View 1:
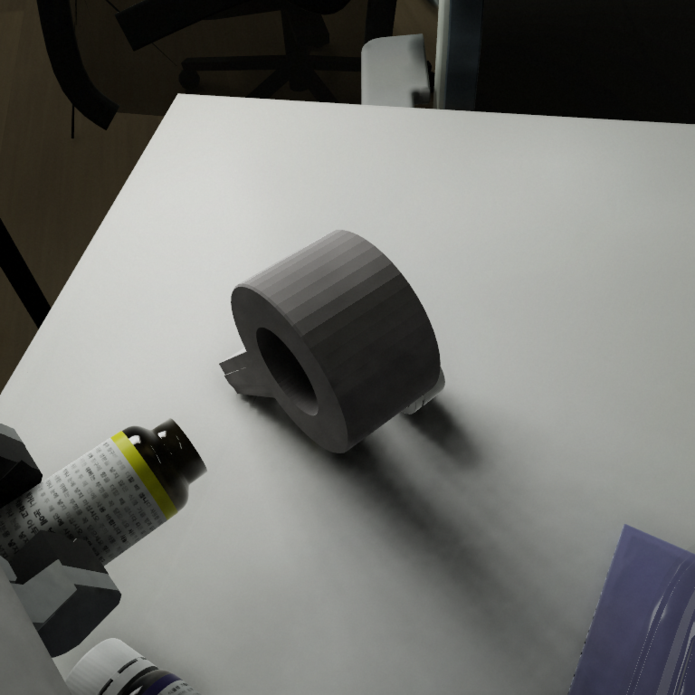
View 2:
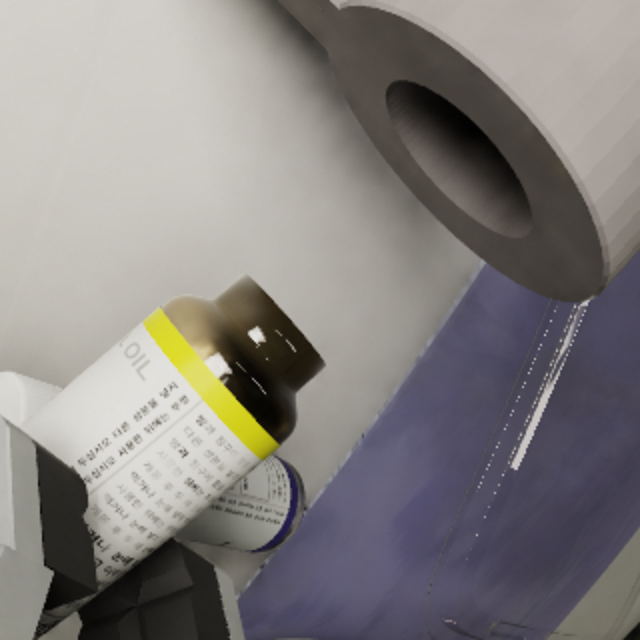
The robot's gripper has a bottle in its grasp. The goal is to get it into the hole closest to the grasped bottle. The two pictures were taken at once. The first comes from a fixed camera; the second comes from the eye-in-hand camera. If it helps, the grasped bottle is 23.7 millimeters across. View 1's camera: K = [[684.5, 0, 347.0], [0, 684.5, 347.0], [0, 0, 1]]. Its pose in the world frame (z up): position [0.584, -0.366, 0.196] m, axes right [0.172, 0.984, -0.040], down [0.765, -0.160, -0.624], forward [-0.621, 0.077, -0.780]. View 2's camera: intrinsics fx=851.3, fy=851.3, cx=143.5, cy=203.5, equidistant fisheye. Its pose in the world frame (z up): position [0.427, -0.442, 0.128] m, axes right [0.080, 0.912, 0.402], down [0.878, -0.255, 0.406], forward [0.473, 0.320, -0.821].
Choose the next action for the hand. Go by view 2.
Shift the bottle 1.9 mm towards the camera. Then push it straight in.
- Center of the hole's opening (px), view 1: (286,372)
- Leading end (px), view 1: (188,445)
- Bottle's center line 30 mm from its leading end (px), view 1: (76,521)
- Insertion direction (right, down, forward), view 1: [0.77, -0.51, 0.37]
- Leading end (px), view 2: (285,319)
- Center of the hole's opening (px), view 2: (456,161)
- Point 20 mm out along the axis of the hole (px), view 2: (348,262)
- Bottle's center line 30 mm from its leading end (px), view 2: (108,470)
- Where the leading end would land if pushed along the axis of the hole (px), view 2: (453,164)
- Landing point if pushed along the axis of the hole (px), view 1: (290,378)
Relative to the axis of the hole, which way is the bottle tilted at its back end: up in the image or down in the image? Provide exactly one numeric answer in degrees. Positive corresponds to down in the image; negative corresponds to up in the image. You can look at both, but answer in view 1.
1
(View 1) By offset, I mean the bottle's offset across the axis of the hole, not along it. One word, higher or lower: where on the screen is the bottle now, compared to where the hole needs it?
lower
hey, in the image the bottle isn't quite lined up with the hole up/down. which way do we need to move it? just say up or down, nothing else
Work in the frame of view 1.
up
